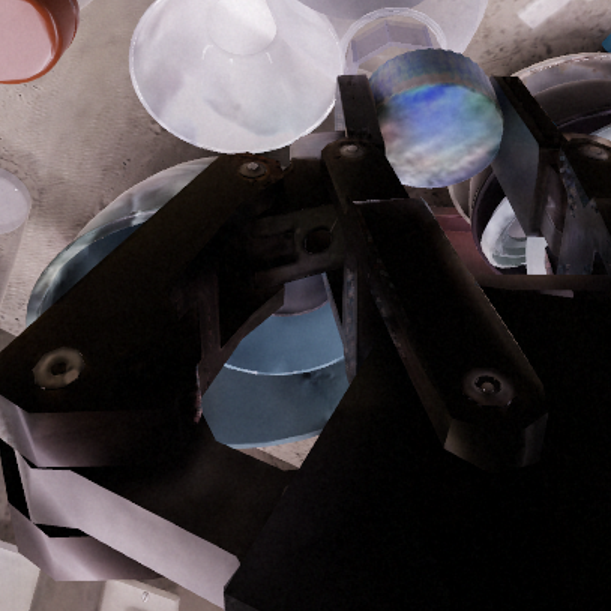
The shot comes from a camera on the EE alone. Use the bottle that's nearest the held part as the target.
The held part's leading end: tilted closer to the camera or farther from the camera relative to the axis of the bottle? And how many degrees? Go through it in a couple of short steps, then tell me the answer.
Leading end at (425, 102)
10 mm back along its center line: (431, 128)
If it were straight, that would be at (432, 127)
The difference has a component of 0.6 px farther from the camera
At about 3.27 px/mm, that's 0.6 / 3.27 = 0.2 mm
Its rear end leans asin(0.2 / 10) = 1° that way, so its leading end points closer to the camera
Final answer: Closer, 1°
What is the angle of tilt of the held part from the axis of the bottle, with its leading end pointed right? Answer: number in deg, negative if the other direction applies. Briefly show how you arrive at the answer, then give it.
Leading end at (425, 102)
10 mm back along its center line: (431, 128)
If it were straight, that would be at (432, 127)
The difference has a component of 0.3 px left
At about 4.27 px/mm, that's 0.3 / 4.27 = 0.1 mm
Its rear end leans asin(0.1 / 10) = 1° that way, so its leading end points right
Final answer: 1
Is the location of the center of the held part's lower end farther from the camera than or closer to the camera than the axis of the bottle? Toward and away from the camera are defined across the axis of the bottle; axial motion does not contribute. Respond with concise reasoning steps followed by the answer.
Leading end at (425, 102), bottle at (399, 86)
Gap along the axis ≈ 3.6 mm
Pushed straight on, it lands at (423, 93)
Its miss has a component of 11.8 px farther from the camera
Scale that way ≈ 3.17 px/mm
Offset = 11.8 / 3.17 = 3.7 mm
Final answer: Farther
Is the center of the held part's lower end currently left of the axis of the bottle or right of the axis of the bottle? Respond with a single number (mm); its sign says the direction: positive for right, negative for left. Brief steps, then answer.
Leading end at (425, 102), bottle at (399, 86)
Gap along the axis ≈ 3.6 mm
Pushed straight on, it lands at (423, 93)
Its miss has a component of 21.4 px right
Scale that way ≈ 3.97 px/mm
Offset = 21.4 / 3.97 = 5.4 mm
Final answer: 5.4
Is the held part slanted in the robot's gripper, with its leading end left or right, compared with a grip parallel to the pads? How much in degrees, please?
0°
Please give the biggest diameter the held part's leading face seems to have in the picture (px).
133 px
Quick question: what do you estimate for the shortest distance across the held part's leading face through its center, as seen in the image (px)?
103 px
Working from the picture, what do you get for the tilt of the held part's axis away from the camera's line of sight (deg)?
39°
